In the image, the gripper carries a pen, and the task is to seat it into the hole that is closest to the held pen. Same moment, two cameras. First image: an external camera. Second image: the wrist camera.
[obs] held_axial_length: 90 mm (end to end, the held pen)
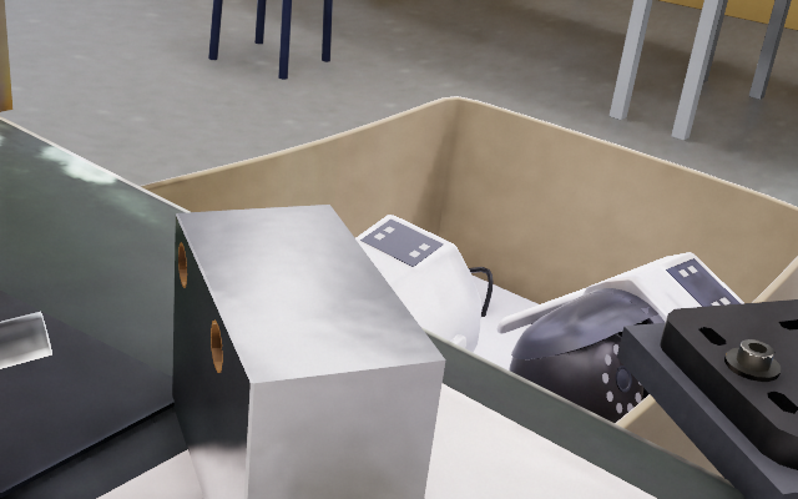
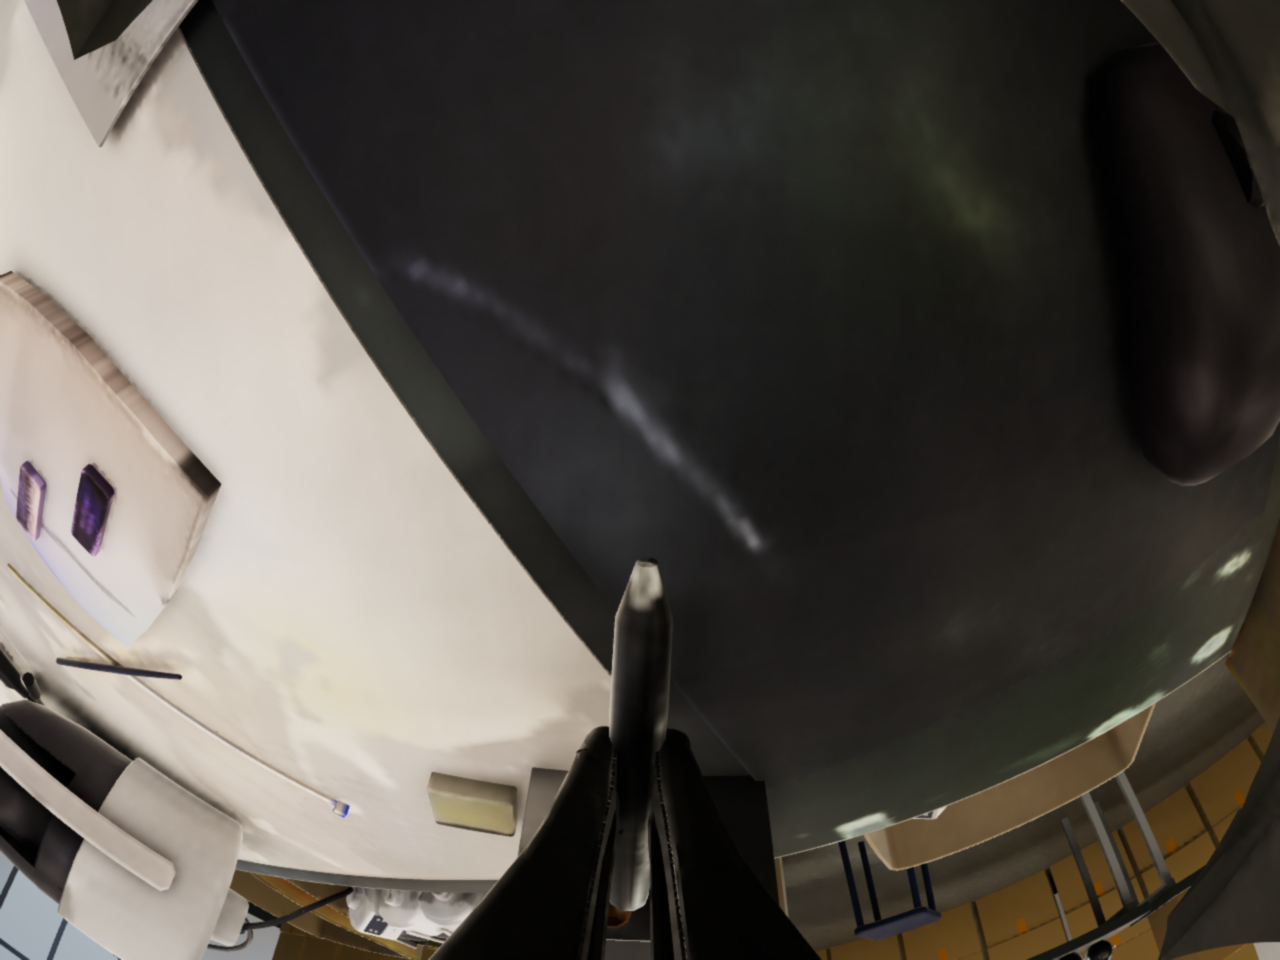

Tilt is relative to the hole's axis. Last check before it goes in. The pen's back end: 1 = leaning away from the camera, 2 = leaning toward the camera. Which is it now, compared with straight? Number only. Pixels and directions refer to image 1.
1

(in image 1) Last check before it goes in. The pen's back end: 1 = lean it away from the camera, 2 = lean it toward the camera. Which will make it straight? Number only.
2

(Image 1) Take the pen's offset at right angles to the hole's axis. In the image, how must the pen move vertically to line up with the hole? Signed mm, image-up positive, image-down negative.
-7 mm

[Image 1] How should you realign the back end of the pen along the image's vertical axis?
Tilt it up
